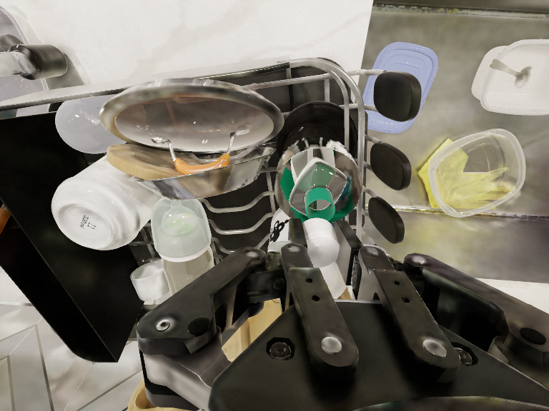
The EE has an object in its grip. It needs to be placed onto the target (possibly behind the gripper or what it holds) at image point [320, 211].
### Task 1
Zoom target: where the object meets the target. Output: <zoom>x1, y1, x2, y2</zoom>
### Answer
<zoom>260, 180, 360, 280</zoom>
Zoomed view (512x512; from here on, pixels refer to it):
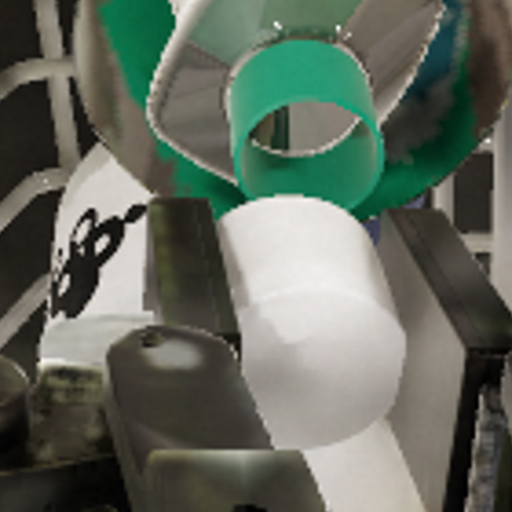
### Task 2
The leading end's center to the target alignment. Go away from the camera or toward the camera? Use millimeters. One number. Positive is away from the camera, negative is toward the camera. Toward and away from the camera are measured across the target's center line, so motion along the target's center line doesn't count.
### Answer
-0.5
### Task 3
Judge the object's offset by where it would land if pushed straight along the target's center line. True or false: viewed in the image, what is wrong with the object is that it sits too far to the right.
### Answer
False
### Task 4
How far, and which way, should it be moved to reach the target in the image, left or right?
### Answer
5.4 mm right
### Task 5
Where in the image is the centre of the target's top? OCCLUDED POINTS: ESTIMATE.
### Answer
(308,160)
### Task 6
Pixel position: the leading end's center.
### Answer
(280,277)
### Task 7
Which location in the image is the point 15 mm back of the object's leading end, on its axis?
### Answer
(300,355)
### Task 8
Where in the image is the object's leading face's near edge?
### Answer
(269,196)
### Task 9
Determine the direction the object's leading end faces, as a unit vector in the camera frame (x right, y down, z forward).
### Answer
[-0.02, -0.49, 0.87]
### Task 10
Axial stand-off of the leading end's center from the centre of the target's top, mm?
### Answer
24.5 mm
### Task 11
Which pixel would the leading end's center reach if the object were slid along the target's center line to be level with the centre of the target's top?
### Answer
(268,168)
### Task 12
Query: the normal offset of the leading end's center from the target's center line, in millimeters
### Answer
5.4 mm
